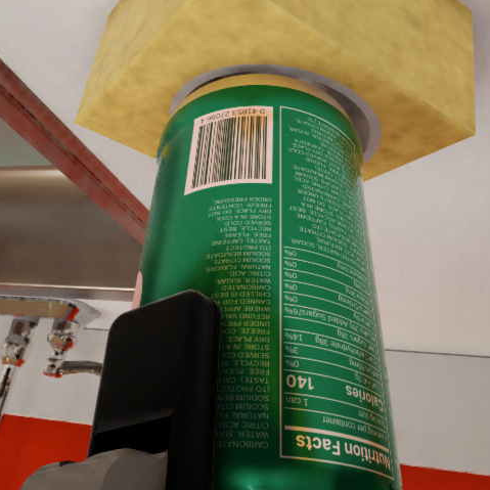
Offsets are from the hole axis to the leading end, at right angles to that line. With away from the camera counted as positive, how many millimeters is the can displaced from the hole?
-6.7 mm

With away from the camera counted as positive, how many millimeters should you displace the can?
6.7 mm

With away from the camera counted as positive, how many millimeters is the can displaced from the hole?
-6.7 mm

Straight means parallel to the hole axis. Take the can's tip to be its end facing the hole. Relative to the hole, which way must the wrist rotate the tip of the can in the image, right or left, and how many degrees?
Right, 5 degrees

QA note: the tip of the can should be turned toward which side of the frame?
Right

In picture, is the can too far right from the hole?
No

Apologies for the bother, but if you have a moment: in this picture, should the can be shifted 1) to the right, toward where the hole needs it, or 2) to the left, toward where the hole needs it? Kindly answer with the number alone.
1

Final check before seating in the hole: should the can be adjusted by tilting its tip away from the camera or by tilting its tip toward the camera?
It should be adjusted by tilting its tip 11° toward the camera.

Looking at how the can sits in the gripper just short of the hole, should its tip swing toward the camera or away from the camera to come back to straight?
Its tip should swing 11° toward the camera.

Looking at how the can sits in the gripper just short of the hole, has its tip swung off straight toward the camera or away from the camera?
Its tip has swung 11° away from the camera.
